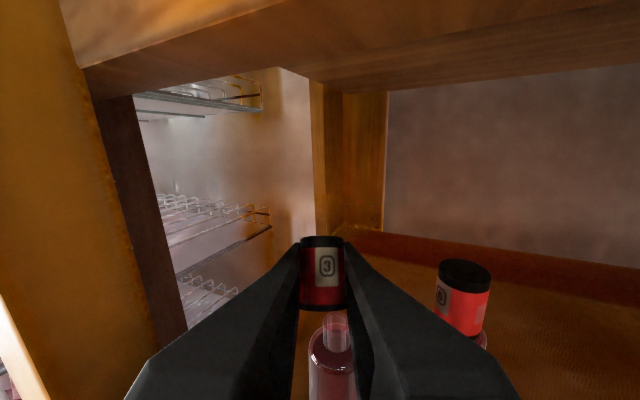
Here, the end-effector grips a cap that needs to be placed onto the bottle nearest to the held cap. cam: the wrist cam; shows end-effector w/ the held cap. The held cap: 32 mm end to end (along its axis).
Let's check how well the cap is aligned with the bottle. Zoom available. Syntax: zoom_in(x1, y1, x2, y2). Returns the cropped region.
zoom_in(230, 200, 400, 370)
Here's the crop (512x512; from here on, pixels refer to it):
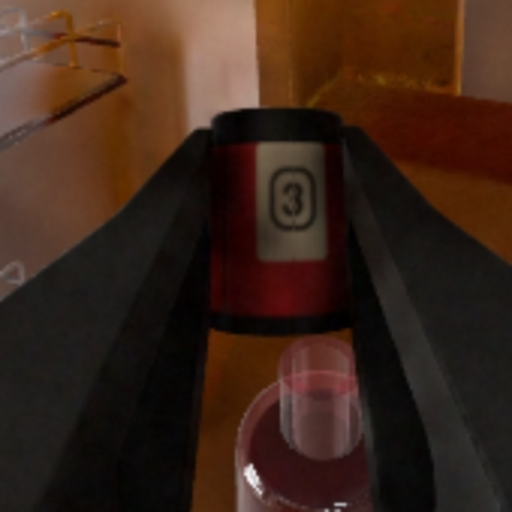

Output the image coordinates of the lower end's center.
(279, 324)

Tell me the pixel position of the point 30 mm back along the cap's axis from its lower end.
(277, 126)

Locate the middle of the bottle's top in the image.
(320, 365)

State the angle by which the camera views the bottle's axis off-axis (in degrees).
47 degrees

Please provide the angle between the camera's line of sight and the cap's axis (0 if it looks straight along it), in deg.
82 degrees

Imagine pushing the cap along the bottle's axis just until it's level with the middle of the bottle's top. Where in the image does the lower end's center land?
(281, 367)

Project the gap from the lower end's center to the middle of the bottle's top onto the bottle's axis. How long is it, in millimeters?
8.1 mm

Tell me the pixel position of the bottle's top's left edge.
(278, 365)

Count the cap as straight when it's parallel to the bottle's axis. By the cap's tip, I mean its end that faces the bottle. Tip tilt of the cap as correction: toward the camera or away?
As correction, the tip should be tilted 33° away from the camera.

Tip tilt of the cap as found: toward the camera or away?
As found, the tip is tilted 33° toward the camera.
